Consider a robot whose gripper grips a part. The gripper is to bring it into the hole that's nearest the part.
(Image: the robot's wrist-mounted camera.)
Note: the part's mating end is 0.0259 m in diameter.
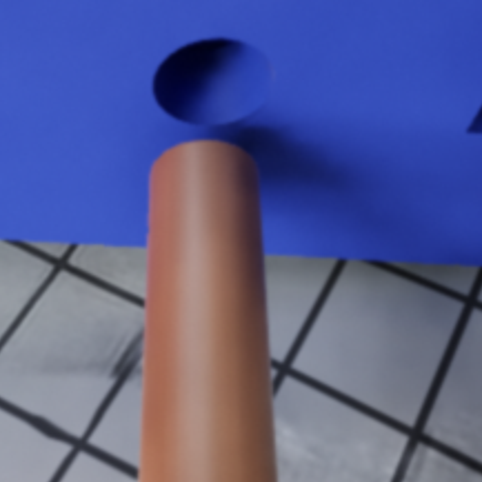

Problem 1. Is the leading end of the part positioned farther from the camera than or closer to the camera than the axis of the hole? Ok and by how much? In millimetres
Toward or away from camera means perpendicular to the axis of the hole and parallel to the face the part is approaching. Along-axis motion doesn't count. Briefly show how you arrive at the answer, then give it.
Leading end at (204, 172), hole at (213, 84)
Gap along the axis ≈ 11.9 mm
Pushed straight in, it lands at (200, 136)
Its miss has a component of 49.9 px farther from the camera
Scale that way ≈ 2.85 px/mm
Offset = 49.9 / 2.85 = 17.5 mm
Final answer: 17.5 mm farther

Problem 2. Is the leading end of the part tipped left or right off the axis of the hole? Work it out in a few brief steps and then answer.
Leading end at (204, 172)
50 mm back along its center line: (206, 361)
If it were straight, that would be at (224, 360)
The difference has a component of 17.6 px left
At about 4.92 px/mm, that's 17.6 / 4.92 = 3.6 mm
Its rear end leans asin(3.6 / 50) = 4° that way, so its leading end points right
Final answer: Right

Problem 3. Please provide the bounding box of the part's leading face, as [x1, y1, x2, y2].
[150, 136, 258, 205]

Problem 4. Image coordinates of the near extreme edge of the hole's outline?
(208, 39)

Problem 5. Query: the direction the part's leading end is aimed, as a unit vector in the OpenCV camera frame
[0.05, -0.76, 0.65]

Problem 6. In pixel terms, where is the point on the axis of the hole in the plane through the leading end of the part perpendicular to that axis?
(218, 121)
